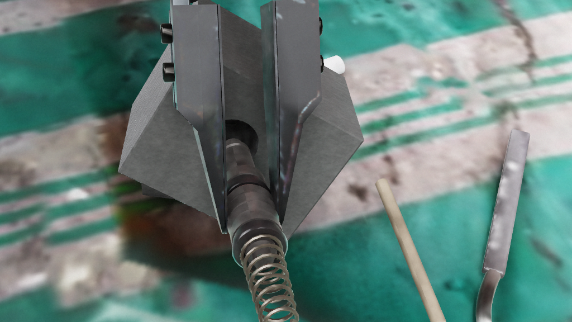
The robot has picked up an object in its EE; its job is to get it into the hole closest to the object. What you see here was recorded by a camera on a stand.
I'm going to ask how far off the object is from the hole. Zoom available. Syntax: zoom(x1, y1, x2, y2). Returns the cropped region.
zoom(140, 70, 330, 260)
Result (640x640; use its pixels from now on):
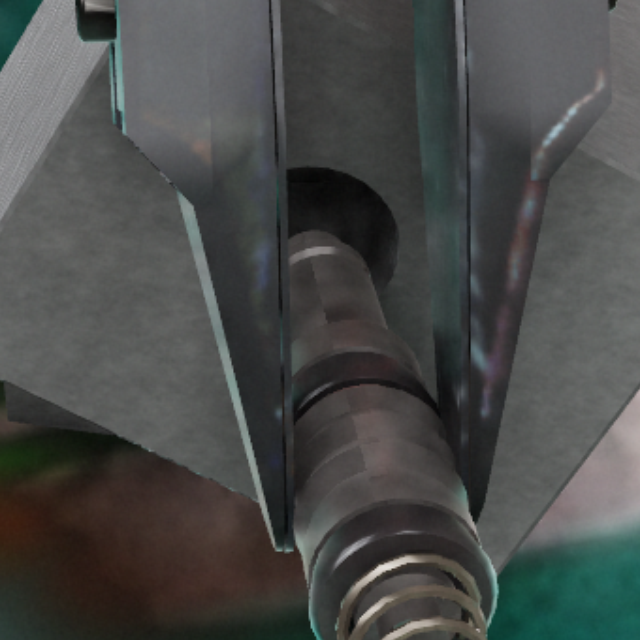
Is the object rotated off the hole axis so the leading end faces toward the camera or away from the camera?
away
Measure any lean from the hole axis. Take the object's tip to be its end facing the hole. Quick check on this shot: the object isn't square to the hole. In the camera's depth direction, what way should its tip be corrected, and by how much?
Toward the camera, 1.6°
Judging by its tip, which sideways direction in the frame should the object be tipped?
Right
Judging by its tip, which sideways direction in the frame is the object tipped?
Left
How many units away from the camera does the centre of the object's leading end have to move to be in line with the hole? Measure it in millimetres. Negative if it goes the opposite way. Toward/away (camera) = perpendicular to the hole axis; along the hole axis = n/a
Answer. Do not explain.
+1.7
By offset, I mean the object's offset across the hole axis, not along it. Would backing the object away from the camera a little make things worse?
No
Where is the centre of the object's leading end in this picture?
[312, 263]
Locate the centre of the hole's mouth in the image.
[309, 246]
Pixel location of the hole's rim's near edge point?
[308, 166]
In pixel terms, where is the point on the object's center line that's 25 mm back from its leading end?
[349, 398]
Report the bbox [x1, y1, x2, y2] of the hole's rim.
[220, 167, 399, 323]
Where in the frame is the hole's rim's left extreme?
[219, 248]
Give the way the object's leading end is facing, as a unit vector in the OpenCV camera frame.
[-0.18, -0.47, 0.86]
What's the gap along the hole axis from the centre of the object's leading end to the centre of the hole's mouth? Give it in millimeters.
6.2 mm
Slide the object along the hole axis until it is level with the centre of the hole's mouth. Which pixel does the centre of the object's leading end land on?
[311, 230]
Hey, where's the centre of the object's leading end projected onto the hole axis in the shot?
[310, 279]
